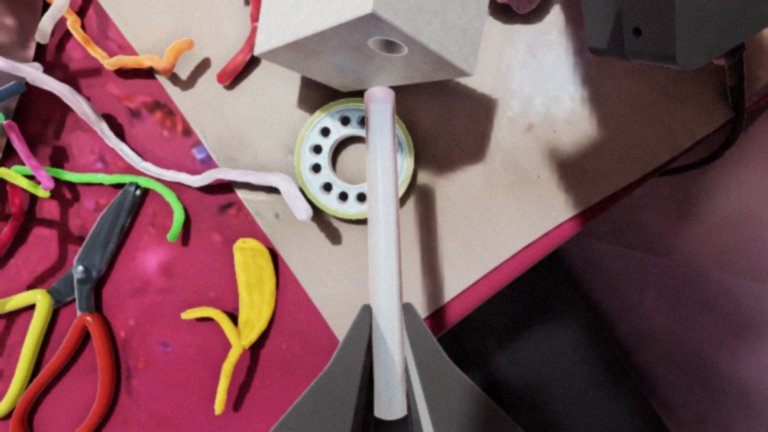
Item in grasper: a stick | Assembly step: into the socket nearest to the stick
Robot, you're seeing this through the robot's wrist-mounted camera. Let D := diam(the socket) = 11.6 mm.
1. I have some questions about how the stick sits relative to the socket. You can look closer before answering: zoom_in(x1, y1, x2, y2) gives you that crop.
zoom_in(300, 0, 540, 240)
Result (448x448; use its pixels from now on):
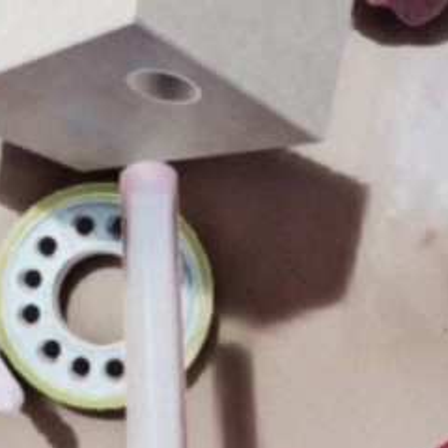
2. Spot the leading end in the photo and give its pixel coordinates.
[148, 176]
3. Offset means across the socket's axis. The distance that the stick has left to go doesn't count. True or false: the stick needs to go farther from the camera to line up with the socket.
False
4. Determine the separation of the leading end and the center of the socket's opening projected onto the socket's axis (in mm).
13.7
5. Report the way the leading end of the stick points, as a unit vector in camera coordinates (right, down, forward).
[-0.03, -0.99, 0.16]
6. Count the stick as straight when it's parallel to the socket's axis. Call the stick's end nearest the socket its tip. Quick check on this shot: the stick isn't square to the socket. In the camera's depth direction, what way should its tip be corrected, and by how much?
Toward the camera, 15°
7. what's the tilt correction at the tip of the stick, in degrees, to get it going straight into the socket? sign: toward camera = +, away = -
+15°
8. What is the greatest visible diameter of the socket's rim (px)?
69
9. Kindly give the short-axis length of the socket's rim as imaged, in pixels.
27
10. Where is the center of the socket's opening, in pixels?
[163, 87]
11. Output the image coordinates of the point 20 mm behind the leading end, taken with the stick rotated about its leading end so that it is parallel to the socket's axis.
[127, 288]
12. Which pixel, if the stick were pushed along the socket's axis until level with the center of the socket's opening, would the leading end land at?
[163, 97]
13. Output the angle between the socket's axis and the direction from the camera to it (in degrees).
69
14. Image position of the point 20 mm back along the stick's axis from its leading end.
[152, 284]
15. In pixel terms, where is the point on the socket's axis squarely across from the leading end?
[148, 169]
